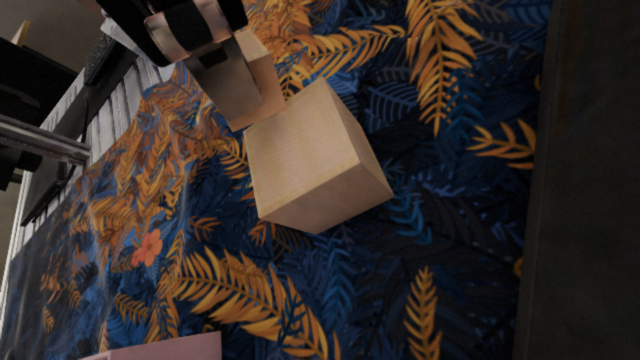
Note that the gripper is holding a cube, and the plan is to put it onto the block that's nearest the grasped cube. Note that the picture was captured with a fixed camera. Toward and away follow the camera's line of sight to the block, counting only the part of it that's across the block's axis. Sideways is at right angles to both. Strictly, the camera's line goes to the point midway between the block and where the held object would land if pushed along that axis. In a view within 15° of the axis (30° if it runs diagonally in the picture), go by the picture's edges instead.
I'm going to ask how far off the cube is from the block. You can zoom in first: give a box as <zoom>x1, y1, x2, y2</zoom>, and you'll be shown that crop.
<zoom>110, 0, 430, 320</zoom>
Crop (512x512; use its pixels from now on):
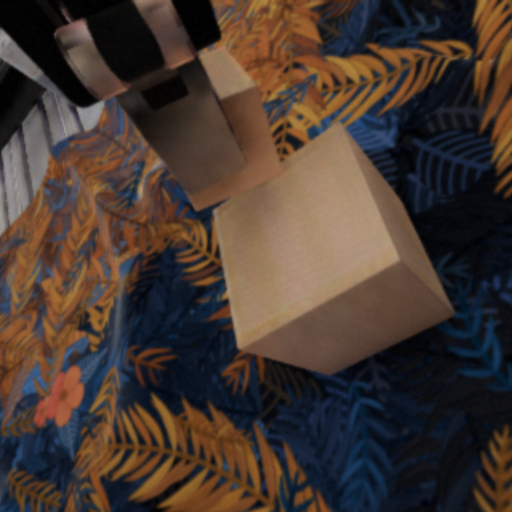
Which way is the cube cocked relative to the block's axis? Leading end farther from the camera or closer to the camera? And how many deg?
farther, 4°
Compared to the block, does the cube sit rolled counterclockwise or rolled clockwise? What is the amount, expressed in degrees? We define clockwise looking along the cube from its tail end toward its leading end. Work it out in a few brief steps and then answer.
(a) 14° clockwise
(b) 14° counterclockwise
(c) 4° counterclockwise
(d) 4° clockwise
Across its leading end, its midline runs from (184, 187) to (267, 151)
Matched to the block, that would run from (183, 180) to (270, 157)
So it's rolled about 14° counterclockwise
Answer: b
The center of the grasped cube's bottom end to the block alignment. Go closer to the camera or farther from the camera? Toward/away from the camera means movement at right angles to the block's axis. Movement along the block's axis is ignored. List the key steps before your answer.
Leading end at (227, 169), block at (289, 230)
Gap along the axis ≈ 15.5 mm
Pushed straight on, it lands at (256, 191)
Its miss has a component of 49.4 px farther from the camera
Scale that way ≈ 1.97 px/mm
Offset = 49.4 / 1.97 = 25.1 mm
Answer: closer
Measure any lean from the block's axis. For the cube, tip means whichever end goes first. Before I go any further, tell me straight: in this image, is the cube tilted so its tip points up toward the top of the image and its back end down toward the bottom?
No
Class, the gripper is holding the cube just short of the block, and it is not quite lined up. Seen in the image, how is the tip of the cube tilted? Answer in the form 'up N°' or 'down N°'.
down 25°
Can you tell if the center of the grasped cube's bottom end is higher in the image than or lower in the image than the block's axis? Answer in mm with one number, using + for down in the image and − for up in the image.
-3.9
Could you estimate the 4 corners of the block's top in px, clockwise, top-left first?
(211, 210), (339, 118), (401, 260), (236, 350)
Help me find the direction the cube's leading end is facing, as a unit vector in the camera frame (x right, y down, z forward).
[0.14, 0.59, 0.80]
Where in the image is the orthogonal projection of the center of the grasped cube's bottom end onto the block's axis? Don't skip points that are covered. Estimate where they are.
(260, 209)
